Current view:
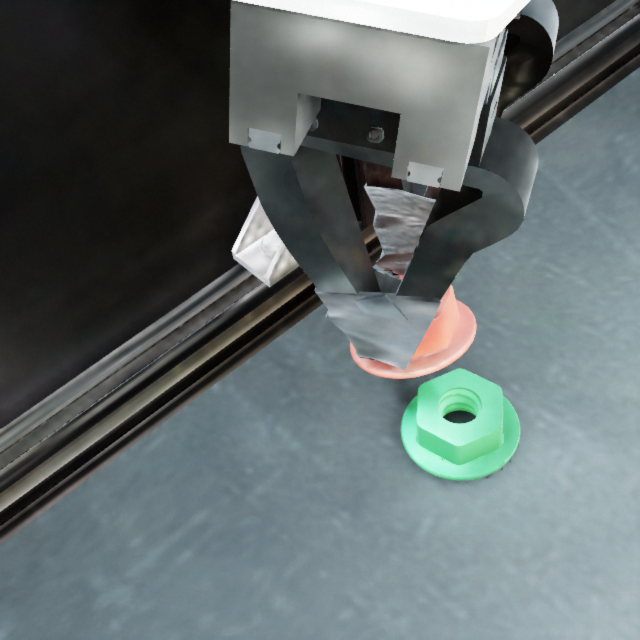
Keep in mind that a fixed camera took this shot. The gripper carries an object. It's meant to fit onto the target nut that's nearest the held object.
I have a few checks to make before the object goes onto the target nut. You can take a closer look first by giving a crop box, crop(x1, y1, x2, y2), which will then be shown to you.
crop(290, 200, 590, 500)
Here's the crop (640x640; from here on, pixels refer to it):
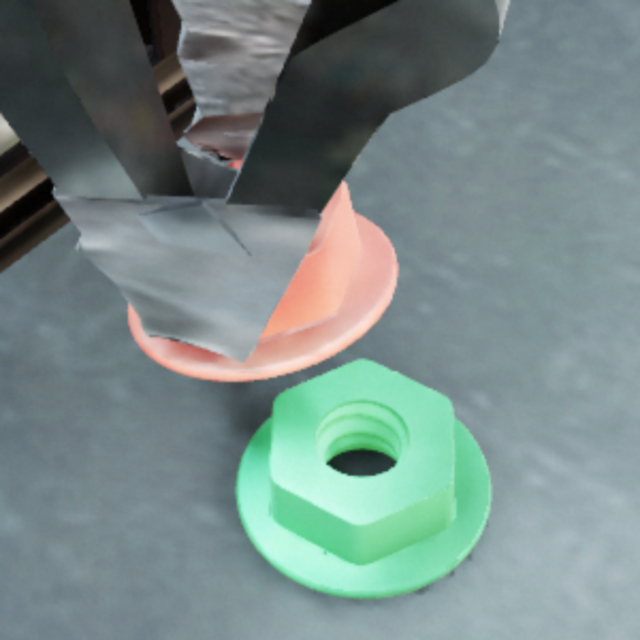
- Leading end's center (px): (262, 293)
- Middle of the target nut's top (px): (361, 437)
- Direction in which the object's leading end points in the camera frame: [0.26, 0.78, 0.57]
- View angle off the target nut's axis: 35.2 deg

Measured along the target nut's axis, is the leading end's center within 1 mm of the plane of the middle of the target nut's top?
No
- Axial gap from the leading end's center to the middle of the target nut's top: 23.1 mm
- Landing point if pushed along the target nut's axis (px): (270, 402)

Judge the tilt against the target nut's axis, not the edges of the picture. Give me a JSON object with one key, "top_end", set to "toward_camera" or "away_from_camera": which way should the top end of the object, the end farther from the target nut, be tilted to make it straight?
{"top_end": "toward_camera"}

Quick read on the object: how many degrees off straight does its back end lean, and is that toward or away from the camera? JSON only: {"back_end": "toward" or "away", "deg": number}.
{"back_end": "away", "deg": 12.9}

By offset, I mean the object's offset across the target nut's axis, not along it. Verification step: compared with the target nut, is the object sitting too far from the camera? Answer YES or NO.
YES

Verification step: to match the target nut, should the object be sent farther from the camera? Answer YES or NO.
NO
